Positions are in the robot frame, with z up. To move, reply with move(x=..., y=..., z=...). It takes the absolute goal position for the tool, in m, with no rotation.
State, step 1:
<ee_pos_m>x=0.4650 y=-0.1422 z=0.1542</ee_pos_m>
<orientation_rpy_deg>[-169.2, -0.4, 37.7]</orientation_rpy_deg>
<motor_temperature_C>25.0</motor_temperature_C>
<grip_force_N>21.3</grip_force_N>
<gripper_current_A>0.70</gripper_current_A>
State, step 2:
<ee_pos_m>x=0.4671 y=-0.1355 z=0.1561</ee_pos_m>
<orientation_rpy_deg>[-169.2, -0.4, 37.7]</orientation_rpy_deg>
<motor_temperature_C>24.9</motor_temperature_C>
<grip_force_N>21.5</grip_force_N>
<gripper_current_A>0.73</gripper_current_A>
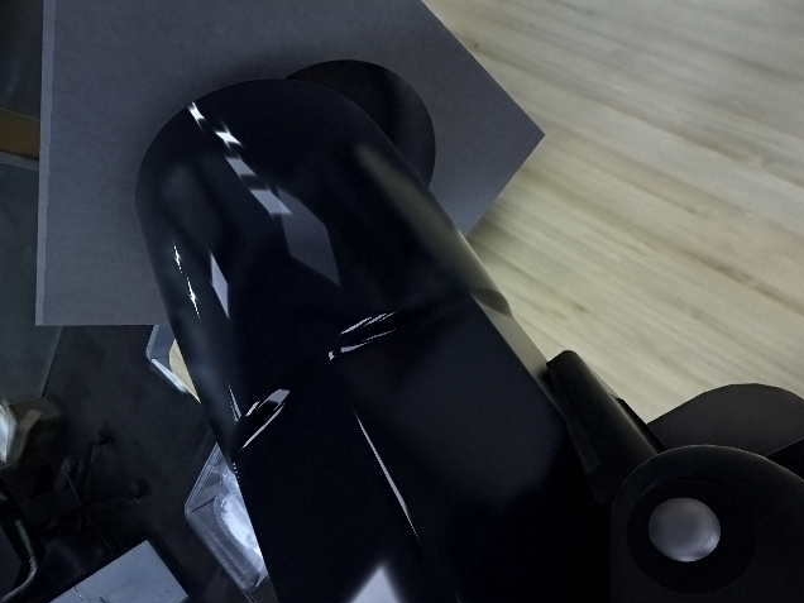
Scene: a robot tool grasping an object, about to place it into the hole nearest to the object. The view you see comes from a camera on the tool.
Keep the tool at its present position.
move(x=0.4671, y=-0.1355, z=0.1561)
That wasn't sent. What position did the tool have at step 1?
x=0.4650 y=-0.1422 z=0.1542
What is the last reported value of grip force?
21.5 N
